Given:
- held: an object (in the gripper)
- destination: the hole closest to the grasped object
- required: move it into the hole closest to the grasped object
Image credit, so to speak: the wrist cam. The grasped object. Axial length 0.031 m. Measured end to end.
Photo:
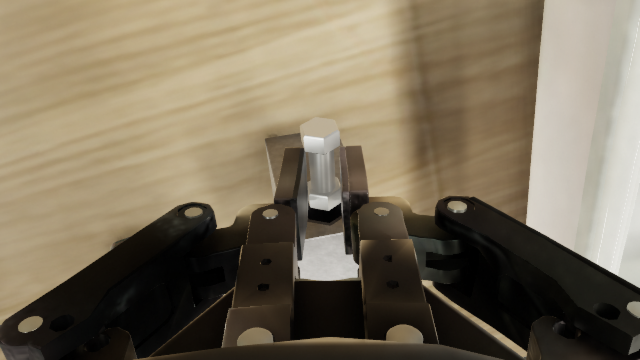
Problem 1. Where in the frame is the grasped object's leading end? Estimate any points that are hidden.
(324,199)
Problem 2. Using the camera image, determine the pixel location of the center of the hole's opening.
(325,209)
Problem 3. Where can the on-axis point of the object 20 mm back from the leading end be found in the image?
(321,154)
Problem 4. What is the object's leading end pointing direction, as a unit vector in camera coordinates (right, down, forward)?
[0.06, 0.77, 0.63]
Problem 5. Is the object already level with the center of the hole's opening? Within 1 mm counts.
no
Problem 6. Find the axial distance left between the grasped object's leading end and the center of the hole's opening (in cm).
1.02
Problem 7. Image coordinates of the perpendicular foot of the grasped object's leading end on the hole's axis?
(323,188)
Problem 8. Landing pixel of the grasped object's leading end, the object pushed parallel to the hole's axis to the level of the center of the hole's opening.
(326,221)
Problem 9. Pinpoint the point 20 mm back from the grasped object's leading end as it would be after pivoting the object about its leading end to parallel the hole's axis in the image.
(321,154)
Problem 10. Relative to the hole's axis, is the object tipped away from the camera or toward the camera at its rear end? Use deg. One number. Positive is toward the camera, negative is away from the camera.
1
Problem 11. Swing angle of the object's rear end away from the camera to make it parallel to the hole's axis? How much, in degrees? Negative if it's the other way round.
1
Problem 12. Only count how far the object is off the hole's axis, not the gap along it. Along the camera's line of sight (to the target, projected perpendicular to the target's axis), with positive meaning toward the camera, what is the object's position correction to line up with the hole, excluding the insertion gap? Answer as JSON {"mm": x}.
{"mm": -6.7}
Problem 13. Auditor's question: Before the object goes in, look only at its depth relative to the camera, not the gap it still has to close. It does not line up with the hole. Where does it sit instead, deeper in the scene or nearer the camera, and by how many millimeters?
Nearer the camera, 6.7 mm
